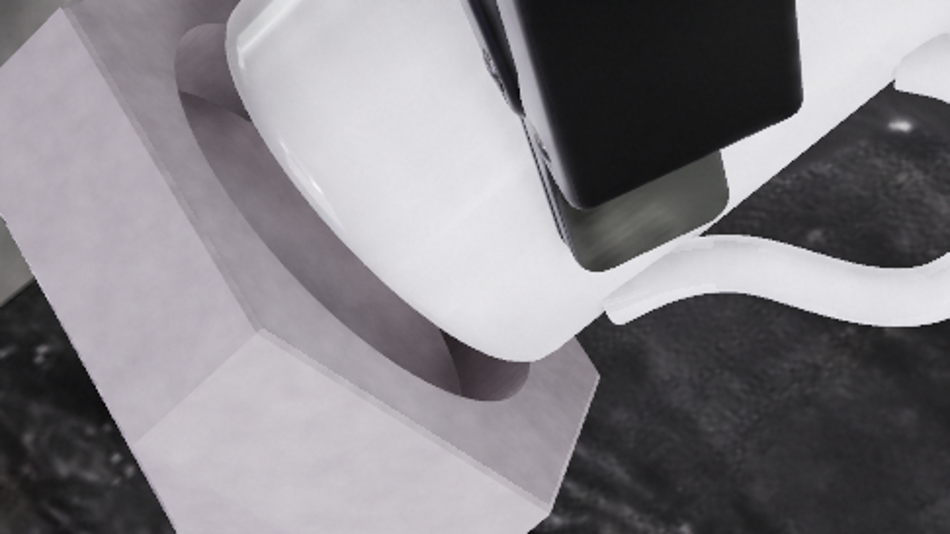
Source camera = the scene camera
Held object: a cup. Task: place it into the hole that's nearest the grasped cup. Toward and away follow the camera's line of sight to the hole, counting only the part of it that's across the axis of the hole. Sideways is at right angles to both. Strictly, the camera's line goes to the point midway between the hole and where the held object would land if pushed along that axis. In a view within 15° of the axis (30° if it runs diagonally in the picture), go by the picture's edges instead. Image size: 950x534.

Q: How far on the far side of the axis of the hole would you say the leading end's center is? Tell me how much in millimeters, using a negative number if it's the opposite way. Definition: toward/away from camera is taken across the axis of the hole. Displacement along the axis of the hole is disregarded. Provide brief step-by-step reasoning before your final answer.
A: Leading end at (388, 188), hole at (361, 208)
Gap along the axis ≈ 4.5 mm
Pushed straight in, it lands at (366, 208)
Its miss has a component of 4.2 px away from the camera
Scale that way ≈ 2.46 px/mm
Offset = 4.2 / 2.46 = 1.7 mm
So: 1.7
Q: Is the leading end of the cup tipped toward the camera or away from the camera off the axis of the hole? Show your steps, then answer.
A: If it were straight, the cup would be seen about 70° from end-on
It's seen about 73° from end-on
Its back end leans 73 - 70 = 3° away from the camera, so its leading end points toward the camera
So: toward
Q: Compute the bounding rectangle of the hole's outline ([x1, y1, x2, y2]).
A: [175, 23, 530, 400]
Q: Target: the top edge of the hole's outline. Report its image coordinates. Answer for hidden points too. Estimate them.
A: (194, 27)
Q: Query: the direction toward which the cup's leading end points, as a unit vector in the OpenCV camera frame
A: [-0.74, 0.62, 0.27]
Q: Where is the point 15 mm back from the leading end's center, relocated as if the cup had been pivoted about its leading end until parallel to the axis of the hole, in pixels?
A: (461, 121)
